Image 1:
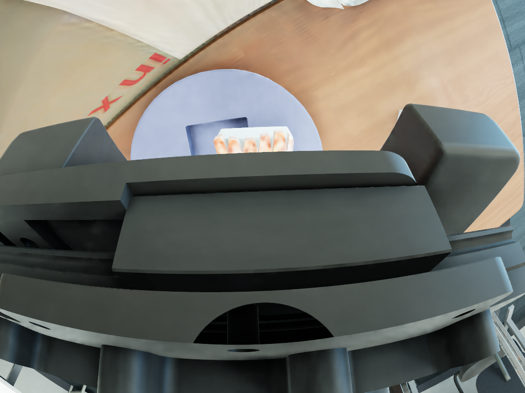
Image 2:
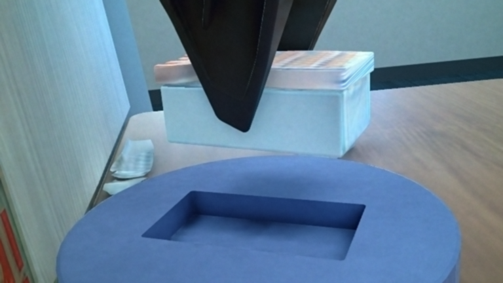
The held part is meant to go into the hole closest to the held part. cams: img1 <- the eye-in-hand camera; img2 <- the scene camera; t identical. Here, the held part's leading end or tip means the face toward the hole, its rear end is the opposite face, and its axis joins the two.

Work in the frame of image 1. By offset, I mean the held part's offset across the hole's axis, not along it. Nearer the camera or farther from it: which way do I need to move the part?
Farther from it.
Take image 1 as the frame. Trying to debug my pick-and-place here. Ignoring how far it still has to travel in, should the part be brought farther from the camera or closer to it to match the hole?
Farther
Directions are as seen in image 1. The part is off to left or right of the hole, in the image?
Right
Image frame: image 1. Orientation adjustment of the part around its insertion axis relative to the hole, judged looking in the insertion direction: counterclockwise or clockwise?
counterclockwise
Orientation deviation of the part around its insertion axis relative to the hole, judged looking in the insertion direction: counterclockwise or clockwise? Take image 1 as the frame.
clockwise
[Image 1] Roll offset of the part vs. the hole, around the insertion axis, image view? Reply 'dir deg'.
cw 4.9
